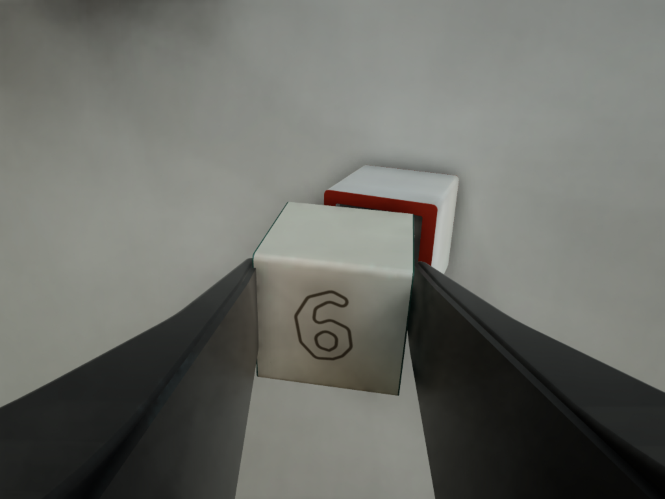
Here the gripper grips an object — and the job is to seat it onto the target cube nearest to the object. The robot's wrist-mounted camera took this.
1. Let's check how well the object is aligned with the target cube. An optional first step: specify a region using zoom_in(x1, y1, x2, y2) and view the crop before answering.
zoom_in(230, 140, 480, 390)
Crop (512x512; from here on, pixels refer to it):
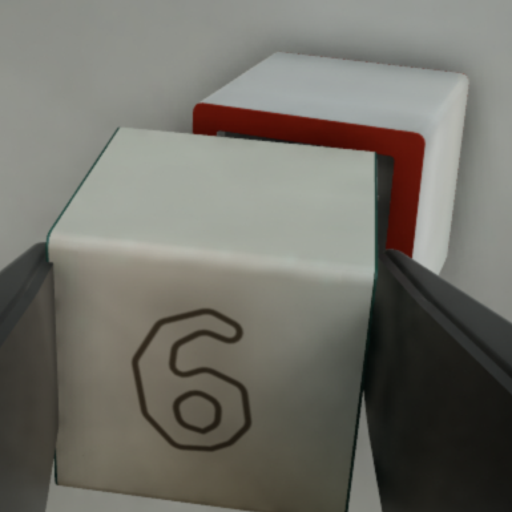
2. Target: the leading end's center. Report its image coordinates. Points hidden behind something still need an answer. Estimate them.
(240, 249)
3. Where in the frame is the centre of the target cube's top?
(297, 229)
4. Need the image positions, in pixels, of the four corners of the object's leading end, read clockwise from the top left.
(120, 123), (378, 147), (352, 364), (119, 337)
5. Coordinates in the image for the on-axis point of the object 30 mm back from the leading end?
(202, 390)
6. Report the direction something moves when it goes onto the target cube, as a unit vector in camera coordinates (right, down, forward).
[0.38, -0.35, 0.85]
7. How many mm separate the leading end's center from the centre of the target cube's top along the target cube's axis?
7.6 mm
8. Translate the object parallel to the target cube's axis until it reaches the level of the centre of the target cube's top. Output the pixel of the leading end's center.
(261, 227)
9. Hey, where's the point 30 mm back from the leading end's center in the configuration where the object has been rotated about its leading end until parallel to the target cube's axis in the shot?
(130, 363)
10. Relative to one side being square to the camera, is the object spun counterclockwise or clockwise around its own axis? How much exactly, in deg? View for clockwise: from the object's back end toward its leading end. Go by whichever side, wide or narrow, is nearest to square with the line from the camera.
Counterclockwise, 10°
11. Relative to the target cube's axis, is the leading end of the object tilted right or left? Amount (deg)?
Left, 14°
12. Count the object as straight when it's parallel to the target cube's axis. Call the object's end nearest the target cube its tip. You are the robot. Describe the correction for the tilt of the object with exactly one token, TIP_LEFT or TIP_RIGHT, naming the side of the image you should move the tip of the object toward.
TIP_RIGHT
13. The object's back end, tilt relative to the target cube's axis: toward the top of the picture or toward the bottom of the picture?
Down
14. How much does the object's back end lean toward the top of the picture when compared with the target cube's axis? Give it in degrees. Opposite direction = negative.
-3
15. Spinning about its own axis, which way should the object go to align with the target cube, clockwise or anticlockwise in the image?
It should go anticlockwise.
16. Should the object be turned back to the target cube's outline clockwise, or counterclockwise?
counterclockwise
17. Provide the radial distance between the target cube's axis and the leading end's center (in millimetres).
4.8 mm
